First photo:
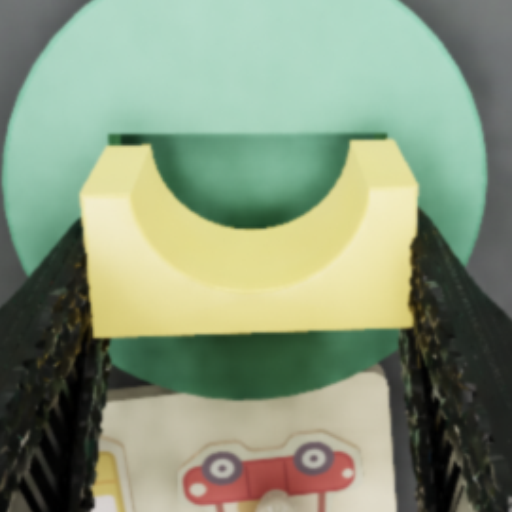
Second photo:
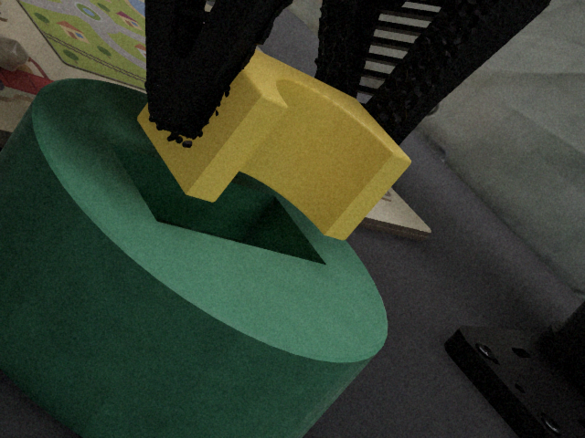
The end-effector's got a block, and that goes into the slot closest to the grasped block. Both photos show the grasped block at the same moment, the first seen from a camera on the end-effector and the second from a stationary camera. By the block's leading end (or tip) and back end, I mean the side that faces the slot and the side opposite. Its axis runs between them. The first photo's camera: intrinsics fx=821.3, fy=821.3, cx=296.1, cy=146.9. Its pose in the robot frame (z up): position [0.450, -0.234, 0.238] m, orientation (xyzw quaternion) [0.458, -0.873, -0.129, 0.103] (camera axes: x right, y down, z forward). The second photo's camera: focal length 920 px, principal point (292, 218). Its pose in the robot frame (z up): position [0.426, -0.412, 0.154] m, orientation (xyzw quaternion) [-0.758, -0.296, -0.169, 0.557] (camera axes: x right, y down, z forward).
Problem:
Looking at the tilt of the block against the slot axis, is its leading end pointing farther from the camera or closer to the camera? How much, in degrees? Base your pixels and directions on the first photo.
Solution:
1.0° farther
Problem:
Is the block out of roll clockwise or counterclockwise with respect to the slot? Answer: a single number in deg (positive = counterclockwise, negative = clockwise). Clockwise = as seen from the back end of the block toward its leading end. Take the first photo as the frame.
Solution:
1.5
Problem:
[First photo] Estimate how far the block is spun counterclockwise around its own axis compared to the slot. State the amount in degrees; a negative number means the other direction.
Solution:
1.5
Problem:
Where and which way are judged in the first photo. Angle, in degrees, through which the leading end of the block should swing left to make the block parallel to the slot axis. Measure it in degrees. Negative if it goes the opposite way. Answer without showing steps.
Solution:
0.7
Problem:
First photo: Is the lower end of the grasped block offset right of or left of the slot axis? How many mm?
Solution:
0.7 mm right
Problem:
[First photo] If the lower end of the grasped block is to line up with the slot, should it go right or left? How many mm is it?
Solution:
0.7 mm left
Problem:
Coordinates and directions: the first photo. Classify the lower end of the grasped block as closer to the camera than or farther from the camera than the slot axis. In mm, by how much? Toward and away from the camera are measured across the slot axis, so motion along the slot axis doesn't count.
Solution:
1.9 mm closer
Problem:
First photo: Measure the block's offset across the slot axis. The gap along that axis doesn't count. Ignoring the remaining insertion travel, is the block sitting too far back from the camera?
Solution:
No.
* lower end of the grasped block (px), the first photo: (252, 204)
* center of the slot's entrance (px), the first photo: (249, 197)
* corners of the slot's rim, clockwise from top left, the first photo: (107, 133), (387, 133), (380, 256), (115, 259)
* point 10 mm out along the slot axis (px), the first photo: (249, 215)
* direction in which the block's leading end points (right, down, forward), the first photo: [-0.05, -0.30, 0.95]
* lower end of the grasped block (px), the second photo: (245, 184)
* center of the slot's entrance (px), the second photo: (223, 207)
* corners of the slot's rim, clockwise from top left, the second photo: (109, 142), (275, 196), (326, 265), (156, 221)
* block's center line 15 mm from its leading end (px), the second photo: (281, 139)
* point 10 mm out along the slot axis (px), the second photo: (246, 177)
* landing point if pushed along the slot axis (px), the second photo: (225, 211)
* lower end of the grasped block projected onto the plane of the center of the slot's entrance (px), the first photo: (252, 188)
